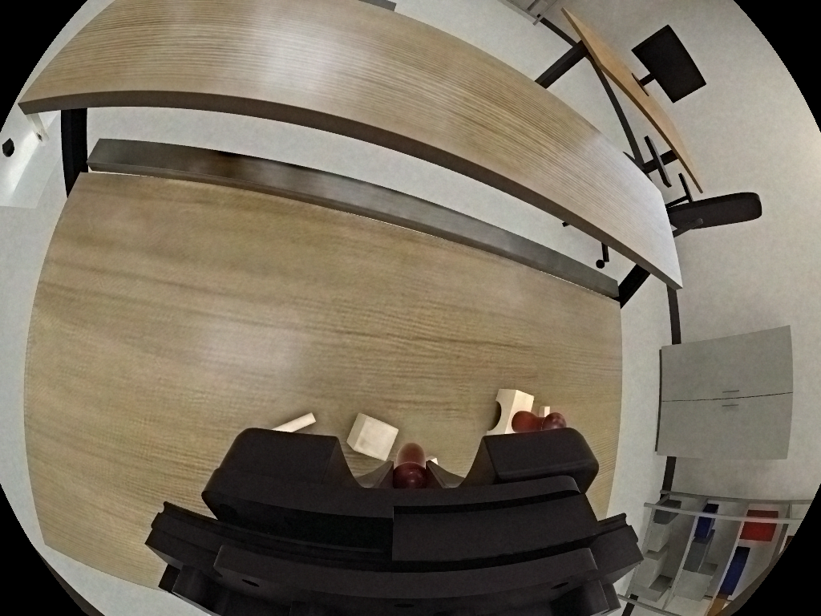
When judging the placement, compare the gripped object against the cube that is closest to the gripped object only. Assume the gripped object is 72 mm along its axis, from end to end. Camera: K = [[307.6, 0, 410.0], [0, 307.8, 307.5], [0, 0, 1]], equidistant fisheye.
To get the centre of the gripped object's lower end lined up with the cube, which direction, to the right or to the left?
Left
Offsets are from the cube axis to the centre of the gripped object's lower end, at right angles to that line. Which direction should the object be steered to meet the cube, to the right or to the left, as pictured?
It should be steered to the left.
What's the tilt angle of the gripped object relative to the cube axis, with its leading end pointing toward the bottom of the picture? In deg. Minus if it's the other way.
+3.9
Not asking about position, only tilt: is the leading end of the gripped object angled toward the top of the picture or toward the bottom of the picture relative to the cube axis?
Down
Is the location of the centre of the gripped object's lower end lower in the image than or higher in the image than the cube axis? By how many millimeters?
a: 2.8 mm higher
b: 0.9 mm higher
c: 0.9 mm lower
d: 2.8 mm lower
d
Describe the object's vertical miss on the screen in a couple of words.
Too far down
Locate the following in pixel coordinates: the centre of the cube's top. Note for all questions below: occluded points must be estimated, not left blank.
[377, 440]
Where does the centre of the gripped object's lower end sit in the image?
[411, 454]
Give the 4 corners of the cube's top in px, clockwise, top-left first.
[367, 417], [399, 429], [386, 461], [353, 450]
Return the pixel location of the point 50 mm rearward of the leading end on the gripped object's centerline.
[410, 473]
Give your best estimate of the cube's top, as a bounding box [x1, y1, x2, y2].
[353, 417, 399, 461]
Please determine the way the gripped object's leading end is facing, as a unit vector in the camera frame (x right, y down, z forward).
[0.01, 0.26, 0.97]
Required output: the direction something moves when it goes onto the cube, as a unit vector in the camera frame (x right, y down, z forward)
[-0.41, 0.17, 0.90]
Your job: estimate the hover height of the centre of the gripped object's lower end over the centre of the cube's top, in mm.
38.2 mm
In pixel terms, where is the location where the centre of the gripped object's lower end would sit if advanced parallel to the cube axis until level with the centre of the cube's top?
[391, 442]
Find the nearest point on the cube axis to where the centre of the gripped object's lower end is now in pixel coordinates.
[394, 452]
